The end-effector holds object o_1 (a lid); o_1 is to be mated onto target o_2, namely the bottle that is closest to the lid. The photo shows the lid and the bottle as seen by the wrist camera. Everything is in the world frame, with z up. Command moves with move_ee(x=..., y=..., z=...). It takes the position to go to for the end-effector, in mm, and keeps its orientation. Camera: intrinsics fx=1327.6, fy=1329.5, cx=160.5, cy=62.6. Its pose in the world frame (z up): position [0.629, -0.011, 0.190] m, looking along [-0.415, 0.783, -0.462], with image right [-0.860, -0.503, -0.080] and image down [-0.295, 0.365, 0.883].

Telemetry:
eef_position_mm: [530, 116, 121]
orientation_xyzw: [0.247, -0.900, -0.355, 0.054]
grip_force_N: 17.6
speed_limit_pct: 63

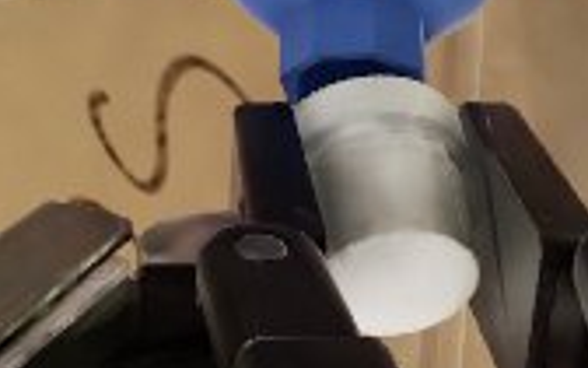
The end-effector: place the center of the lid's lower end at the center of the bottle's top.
move_ee(x=532, y=117, z=113)
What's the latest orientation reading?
[0.247, -0.900, -0.355, 0.054]
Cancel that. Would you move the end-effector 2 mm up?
move_ee(x=530, y=116, z=123)
